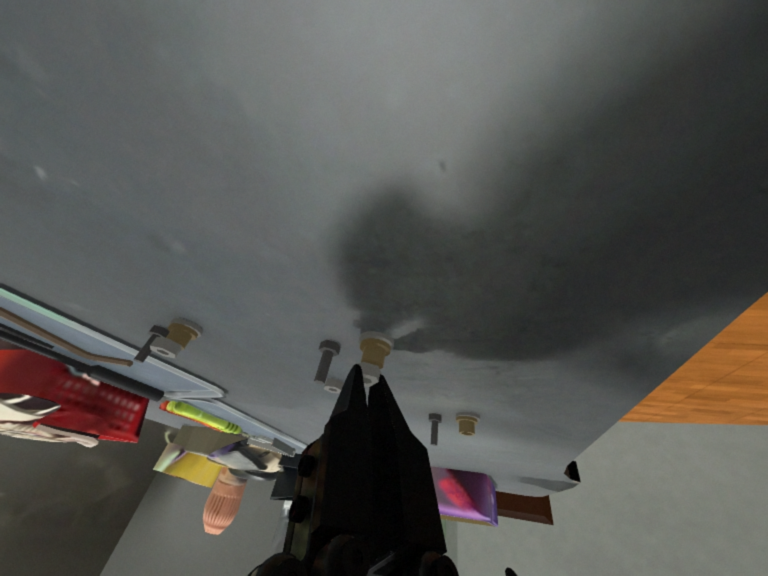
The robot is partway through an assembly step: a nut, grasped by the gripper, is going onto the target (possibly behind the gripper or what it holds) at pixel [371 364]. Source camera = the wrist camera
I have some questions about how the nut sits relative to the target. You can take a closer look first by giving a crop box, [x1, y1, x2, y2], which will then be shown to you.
[320, 310, 420, 410]
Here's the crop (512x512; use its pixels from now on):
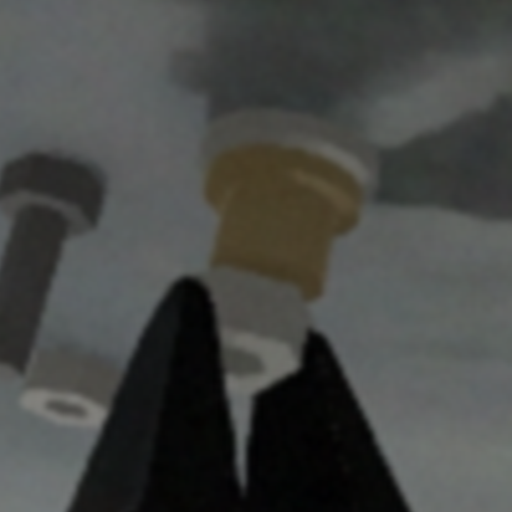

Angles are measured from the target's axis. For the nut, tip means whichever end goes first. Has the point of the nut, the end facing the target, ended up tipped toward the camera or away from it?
Away from it

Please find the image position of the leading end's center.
(242, 304)

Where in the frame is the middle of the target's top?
(266, 280)

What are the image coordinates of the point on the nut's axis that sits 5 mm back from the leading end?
(231, 361)

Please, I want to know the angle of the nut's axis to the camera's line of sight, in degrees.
63.7

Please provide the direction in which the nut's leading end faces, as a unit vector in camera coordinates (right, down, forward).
[0.14, -0.72, 0.68]

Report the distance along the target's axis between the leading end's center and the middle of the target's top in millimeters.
2.5 mm

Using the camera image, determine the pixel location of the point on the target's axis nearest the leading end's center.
(260, 308)

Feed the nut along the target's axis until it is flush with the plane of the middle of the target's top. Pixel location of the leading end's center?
(248, 275)

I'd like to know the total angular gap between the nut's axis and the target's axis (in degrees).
4.6
